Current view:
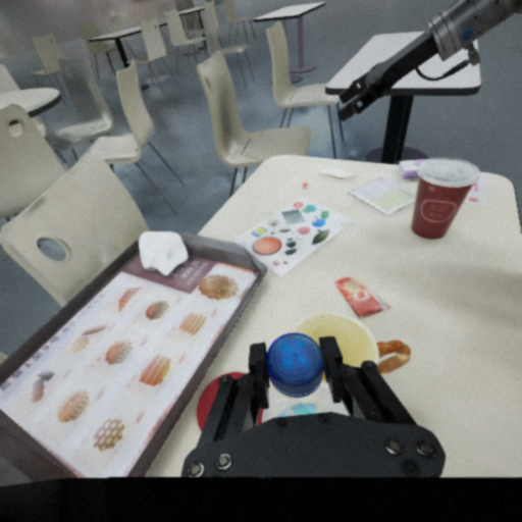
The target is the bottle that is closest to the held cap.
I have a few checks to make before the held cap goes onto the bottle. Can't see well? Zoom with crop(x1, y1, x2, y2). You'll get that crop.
crop(230, 320, 370, 460)
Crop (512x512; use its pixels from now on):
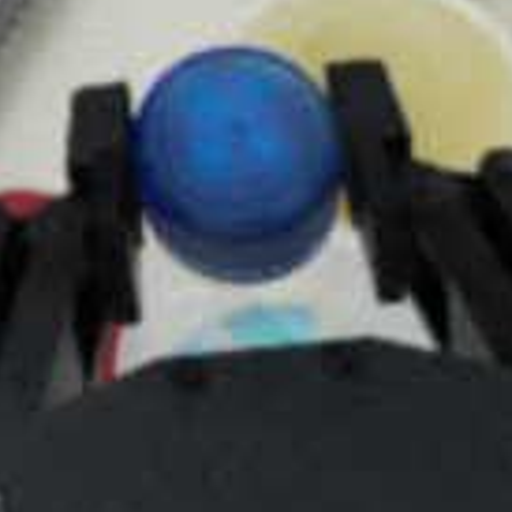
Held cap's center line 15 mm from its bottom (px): (235, 139)
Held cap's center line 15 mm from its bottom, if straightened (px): (235, 137)

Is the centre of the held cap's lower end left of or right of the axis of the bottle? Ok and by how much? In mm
Left, 5.5 mm

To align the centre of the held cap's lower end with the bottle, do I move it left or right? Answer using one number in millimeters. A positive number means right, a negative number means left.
5.5
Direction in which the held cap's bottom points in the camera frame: [0.12, 0.71, 0.70]
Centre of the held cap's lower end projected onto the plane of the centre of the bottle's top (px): (244, 248)
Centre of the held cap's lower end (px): (239, 185)

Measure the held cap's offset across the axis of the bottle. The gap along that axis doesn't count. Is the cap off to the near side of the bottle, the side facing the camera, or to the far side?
far
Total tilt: 1 deg
